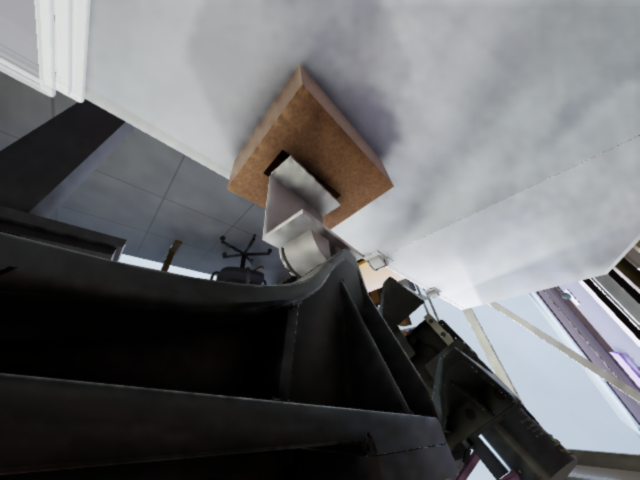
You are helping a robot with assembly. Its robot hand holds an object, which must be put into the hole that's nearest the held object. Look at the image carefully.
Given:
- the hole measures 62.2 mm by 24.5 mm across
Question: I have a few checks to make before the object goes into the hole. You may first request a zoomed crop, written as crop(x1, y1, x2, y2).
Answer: crop(180, 110, 350, 280)
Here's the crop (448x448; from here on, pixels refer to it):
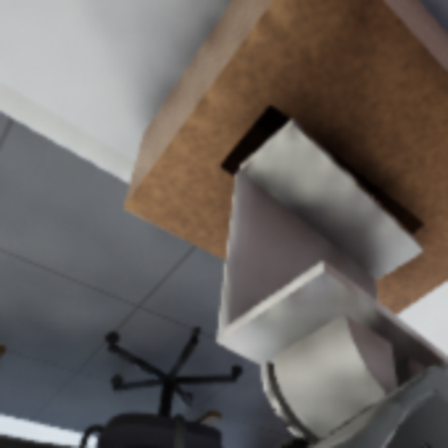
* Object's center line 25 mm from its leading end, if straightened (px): (343,270)
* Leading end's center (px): (338,210)
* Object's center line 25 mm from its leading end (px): (342,269)
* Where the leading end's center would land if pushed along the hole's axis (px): (337,202)
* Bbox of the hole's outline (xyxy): [218, 103, 425, 265]
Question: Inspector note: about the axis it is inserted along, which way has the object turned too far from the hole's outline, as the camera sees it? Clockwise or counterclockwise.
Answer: clockwise
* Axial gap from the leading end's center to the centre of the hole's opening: 3.7 mm
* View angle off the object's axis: 39 deg
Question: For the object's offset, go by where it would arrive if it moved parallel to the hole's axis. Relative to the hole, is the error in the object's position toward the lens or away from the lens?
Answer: Away from the lens
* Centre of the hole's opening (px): (330,197)
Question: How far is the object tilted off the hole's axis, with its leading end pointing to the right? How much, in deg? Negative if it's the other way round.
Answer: +1
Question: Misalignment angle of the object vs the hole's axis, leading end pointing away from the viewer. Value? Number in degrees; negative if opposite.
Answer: +1
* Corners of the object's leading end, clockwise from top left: (234,168), (292,116), (424,245), (370,278)
